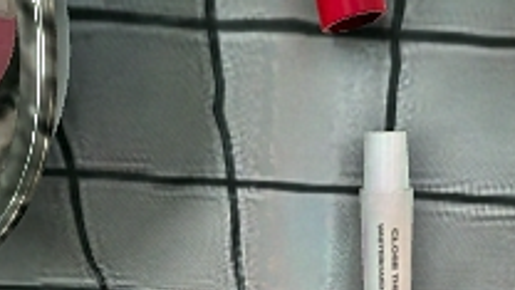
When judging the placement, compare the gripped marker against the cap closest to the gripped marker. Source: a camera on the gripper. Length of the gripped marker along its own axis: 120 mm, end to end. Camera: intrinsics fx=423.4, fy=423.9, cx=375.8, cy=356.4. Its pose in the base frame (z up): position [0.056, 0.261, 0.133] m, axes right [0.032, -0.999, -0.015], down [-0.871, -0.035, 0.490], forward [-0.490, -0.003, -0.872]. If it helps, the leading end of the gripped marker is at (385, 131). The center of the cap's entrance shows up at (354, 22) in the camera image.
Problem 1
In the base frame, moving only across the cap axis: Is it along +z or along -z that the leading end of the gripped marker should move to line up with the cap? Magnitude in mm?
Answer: Unclear from this view: somewhere between 6 mm -z and 7 mm +z. A closer look or another angle would help.
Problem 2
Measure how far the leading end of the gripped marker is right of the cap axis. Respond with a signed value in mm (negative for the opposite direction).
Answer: 2
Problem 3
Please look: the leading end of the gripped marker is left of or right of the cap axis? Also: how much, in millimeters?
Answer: right, 2 mm
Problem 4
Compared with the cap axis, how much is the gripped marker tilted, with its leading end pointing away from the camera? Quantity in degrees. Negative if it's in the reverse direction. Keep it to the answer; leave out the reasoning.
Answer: -0.1
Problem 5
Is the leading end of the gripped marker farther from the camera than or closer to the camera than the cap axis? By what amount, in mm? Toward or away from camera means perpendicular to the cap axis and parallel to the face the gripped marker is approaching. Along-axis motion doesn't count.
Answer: Unclear from this view: probably between 9 mm closer and 4 mm farther. A closer look or another angle would help.
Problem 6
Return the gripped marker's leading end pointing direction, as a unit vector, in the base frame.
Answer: [1.00, 0.06, 0.00]
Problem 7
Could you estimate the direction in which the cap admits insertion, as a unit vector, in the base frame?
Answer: [0.96, 0.26, 0.00]
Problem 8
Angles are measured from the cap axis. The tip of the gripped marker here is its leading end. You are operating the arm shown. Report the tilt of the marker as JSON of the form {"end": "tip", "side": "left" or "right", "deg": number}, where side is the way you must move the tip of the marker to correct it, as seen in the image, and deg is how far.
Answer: {"end": "tip", "side": "left", "deg": 12.0}
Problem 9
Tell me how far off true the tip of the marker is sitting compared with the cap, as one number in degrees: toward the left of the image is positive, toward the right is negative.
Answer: -12.0°
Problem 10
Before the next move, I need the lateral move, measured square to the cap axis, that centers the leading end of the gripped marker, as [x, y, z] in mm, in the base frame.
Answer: [-0.6, 2.1, 0.3]
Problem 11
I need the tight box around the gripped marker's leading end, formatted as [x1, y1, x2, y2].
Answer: [364, 131, 406, 132]
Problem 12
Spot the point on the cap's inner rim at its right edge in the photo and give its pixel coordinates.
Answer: (381, 13)
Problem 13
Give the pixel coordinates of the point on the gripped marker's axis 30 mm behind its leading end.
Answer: (387, 244)
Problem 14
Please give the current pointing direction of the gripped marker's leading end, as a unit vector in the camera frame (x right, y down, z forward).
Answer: [-0.02, -0.87, -0.49]
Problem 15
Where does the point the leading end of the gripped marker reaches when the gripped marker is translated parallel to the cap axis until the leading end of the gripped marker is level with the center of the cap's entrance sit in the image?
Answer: (363, 19)
